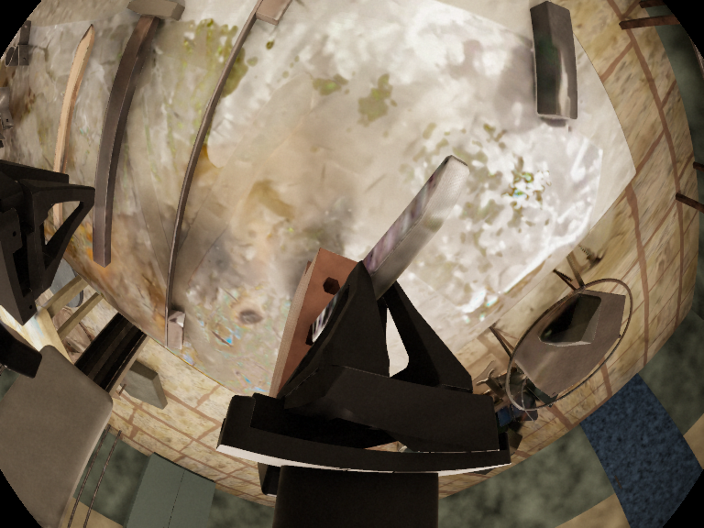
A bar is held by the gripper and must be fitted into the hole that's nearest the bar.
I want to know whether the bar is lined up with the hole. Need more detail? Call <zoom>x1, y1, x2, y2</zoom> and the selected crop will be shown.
<zoom>270, 290, 370, 390</zoom>
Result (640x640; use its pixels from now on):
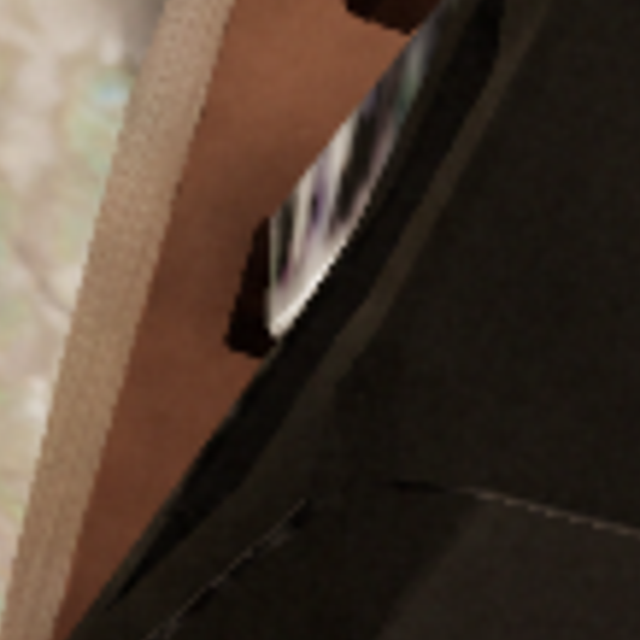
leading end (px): x=328, y=286
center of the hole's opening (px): x=307, y=301
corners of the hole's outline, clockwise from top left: x=258, y=213, x=388, y=256, x=357, y=389, x=222, y=347
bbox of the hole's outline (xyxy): [222, 213, 388, 389]
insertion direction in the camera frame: [-0.37, 0.46, 0.81]
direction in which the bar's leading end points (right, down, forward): [-0.43, 0.59, 0.69]
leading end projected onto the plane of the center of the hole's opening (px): x=320, y=294
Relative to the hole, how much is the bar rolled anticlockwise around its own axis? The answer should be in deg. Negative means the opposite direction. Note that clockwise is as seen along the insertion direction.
11
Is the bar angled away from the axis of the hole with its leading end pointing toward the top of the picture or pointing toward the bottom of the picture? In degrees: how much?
Hard to tell from this view: probably between 2 degrees up and 27 degrees down. A closer look or another angle would help.
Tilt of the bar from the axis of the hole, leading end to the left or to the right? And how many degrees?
Can't tell exactly from this view: probably between 12 degrees left and 17 degrees right. A closer look or another angle would help.
